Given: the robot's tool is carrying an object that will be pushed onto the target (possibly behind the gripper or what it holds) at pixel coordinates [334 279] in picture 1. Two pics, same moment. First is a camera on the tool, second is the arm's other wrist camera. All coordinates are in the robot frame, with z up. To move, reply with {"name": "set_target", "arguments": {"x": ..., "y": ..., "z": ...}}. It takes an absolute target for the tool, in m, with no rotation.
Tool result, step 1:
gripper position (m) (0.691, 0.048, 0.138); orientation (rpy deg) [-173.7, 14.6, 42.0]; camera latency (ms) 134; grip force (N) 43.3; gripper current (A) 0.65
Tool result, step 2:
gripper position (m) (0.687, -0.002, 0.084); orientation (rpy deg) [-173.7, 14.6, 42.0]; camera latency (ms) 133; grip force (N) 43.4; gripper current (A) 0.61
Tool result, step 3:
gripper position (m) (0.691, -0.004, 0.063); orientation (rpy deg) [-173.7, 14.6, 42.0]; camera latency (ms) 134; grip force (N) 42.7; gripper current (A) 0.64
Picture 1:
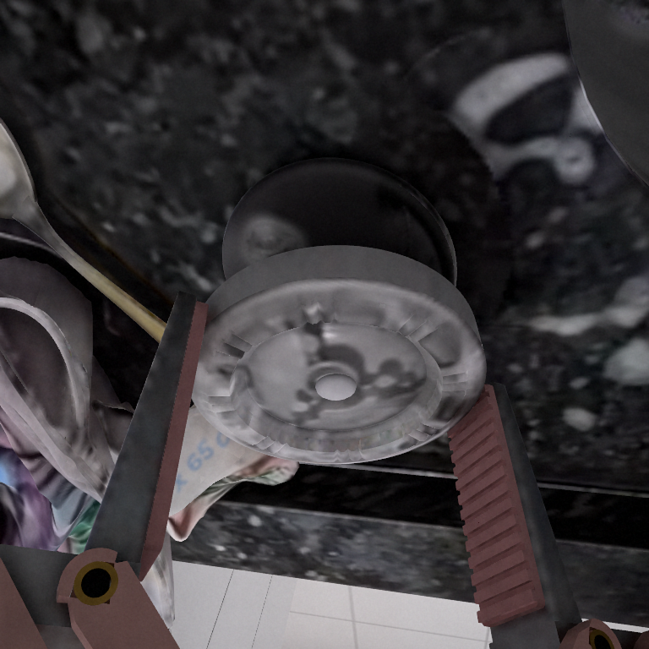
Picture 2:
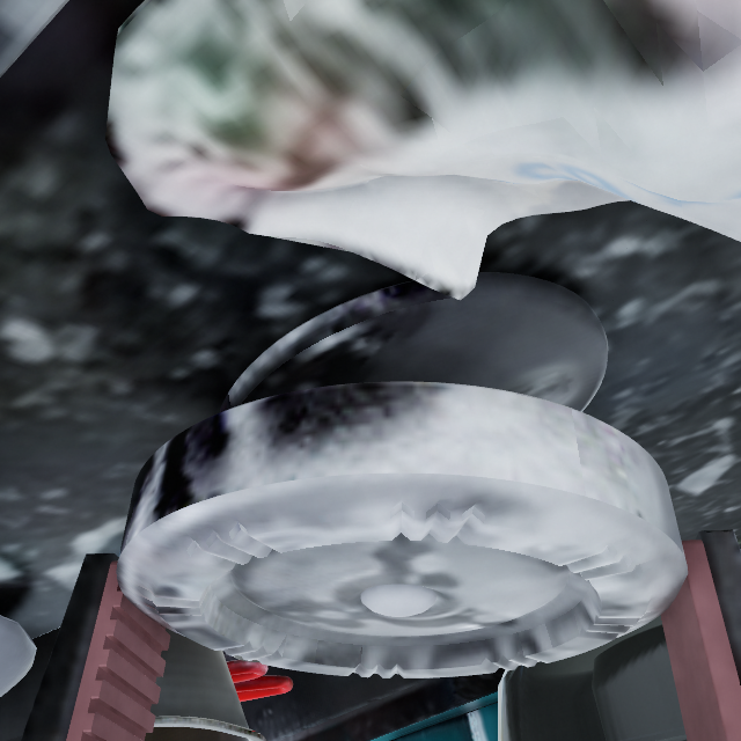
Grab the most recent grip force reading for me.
42.7 N
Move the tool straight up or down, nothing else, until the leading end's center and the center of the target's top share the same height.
{"name": "set_target", "arguments": {"x": 0.691, "y": -0.004, "z": 0.043}}
